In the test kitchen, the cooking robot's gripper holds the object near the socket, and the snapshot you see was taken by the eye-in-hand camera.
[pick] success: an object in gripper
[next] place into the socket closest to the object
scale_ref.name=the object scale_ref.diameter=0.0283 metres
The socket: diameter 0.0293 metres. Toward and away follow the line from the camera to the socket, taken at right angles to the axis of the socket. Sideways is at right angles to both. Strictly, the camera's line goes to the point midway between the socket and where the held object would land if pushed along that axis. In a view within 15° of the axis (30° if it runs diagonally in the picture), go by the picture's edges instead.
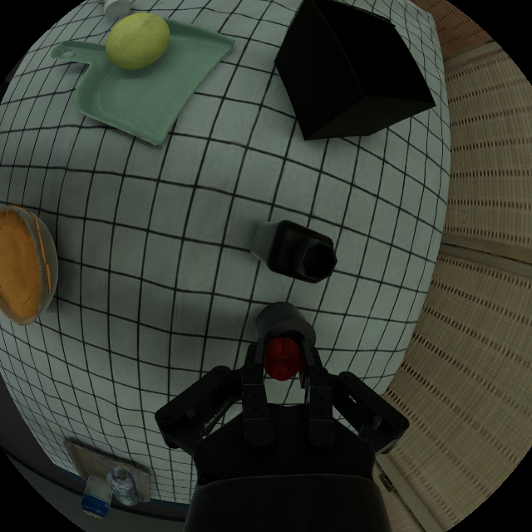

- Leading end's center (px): (281, 350)
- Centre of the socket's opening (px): (289, 344)
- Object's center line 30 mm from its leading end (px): (282, 374)
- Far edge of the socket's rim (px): (295, 355)
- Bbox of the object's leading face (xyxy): [265, 337, 298, 363]
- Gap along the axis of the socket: 10 mm
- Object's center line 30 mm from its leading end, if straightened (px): (292, 372)
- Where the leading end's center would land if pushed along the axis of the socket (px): (278, 344)
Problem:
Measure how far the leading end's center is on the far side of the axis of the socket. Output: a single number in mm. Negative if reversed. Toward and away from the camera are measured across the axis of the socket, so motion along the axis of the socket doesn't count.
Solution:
-5
